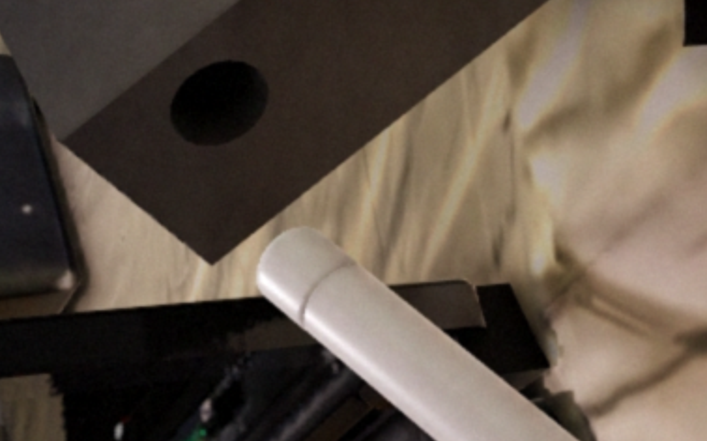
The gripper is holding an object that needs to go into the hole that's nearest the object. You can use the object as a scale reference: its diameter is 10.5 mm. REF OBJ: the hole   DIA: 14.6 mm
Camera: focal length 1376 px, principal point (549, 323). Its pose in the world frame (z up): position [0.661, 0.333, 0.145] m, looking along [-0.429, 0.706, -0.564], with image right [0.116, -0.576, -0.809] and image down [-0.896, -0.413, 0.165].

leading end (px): (282, 256)
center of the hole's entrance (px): (220, 104)
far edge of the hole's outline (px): (240, 136)
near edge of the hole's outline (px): (198, 69)
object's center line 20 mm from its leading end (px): (392, 346)
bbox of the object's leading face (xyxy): [250, 221, 314, 290]
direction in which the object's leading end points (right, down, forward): [-0.73, -0.56, 0.39]
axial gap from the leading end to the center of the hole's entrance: 35.6 mm
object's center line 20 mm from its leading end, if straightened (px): (352, 365)
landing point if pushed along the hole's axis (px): (178, 92)
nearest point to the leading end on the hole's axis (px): (325, 264)
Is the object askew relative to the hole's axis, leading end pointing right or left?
left
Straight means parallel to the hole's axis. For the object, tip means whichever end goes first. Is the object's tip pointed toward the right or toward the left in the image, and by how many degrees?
Toward the left, 15°
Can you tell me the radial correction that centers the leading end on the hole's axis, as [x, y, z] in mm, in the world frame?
[-2.5, 0.8, -6.5]
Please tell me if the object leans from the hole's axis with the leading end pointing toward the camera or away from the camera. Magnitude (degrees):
toward, 7°
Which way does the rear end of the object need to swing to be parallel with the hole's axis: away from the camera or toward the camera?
toward
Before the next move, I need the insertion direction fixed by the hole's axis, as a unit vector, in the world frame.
[0.31, 0.95, 0.00]
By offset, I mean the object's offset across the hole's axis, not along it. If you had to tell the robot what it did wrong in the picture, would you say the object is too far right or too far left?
I'd say it's too far left.
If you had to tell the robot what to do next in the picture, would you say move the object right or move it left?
I'd say move it right.
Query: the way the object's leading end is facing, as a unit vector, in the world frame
[0.25, 0.93, 0.28]
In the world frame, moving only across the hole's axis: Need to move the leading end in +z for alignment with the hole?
no
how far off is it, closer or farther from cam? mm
closer, 5.8 mm
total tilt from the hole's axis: 16°
